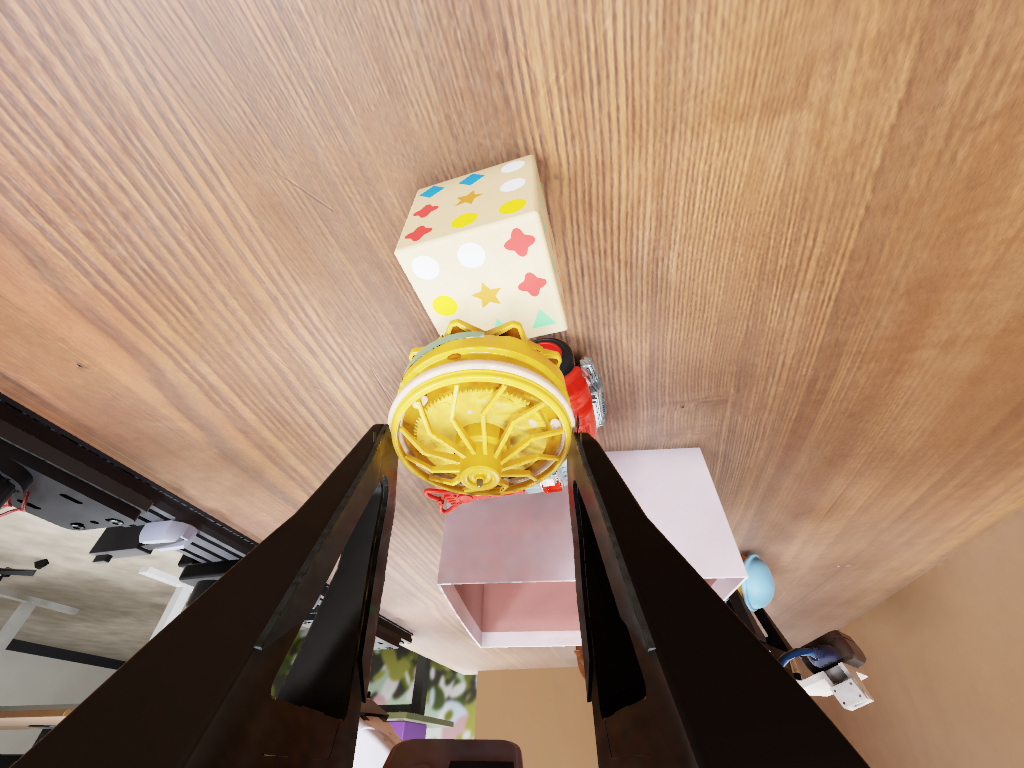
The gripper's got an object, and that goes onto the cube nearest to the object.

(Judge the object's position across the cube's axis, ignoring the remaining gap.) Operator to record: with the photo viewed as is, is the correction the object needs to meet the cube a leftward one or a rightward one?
Leftward
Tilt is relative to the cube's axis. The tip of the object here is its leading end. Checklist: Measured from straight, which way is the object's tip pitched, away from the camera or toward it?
The tip is pitched 6.5° away from the camera.
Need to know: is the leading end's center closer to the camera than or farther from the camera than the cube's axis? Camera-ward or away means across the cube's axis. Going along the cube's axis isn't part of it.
Farther
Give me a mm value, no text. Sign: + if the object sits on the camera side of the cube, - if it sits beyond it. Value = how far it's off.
-8.2
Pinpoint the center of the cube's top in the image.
[488, 295]
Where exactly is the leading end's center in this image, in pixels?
[486, 383]
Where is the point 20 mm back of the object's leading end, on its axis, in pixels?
[483, 431]
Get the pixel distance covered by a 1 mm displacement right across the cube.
2.8
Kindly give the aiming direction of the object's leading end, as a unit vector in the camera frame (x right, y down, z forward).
[-0.01, -0.65, 0.76]
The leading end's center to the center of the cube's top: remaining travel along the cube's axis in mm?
35.4 mm
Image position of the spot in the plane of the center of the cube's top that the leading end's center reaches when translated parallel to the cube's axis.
[490, 314]
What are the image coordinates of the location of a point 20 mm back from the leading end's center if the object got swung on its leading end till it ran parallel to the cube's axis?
[482, 436]
